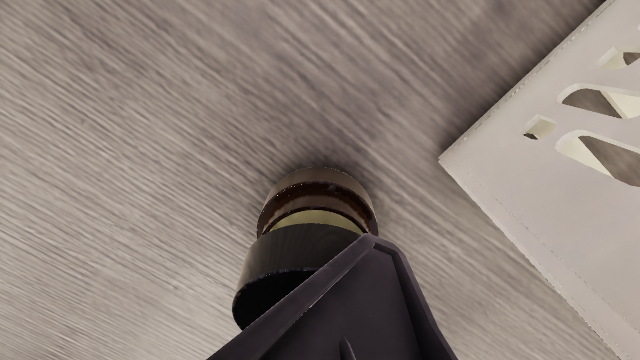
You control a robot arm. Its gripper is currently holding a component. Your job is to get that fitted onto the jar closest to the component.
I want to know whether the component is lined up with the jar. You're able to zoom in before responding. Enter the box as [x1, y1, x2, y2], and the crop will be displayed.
[220, 160, 420, 360]
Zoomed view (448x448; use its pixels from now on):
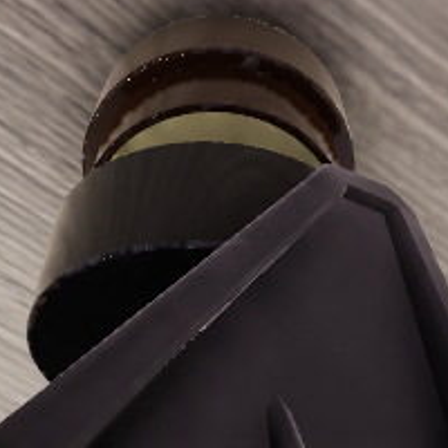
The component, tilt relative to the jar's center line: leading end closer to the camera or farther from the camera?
closer
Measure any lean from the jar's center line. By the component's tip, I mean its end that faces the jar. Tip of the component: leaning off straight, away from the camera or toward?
Toward
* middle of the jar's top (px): (215, 221)
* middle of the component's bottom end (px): (213, 253)
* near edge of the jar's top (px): (222, 102)
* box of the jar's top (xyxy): [83, 103, 347, 324]
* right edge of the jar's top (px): (348, 229)
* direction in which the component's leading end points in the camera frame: [0.04, -0.61, 0.79]
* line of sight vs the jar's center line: 36°
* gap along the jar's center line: 7.3 mm
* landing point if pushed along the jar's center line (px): (215, 222)
